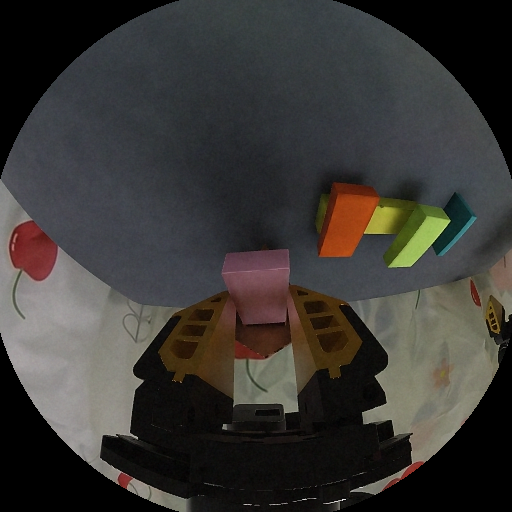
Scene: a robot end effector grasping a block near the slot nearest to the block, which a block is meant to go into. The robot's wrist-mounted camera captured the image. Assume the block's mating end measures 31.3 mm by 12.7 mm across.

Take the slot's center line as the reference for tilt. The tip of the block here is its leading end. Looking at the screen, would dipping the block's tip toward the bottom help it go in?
No
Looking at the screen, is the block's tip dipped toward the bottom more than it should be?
Yes
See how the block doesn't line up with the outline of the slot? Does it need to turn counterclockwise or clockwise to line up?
clockwise
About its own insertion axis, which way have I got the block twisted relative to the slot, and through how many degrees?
Counterclockwise, through 2 degrees.
